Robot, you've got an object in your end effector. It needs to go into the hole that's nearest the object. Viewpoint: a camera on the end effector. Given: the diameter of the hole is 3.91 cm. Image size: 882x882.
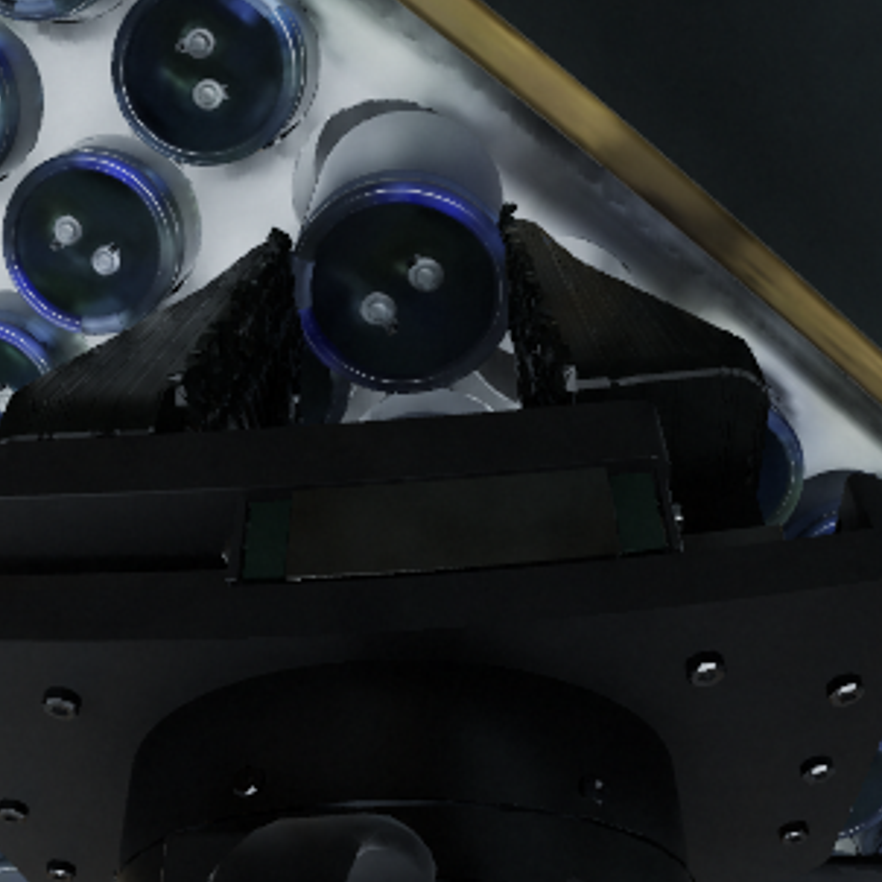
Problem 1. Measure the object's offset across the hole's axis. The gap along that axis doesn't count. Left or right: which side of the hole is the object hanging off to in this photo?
right

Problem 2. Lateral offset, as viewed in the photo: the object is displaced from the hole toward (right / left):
Right

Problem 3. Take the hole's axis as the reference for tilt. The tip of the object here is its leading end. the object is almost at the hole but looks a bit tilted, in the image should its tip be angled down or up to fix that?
its tip should be angled down.

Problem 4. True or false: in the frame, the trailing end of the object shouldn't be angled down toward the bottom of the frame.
True
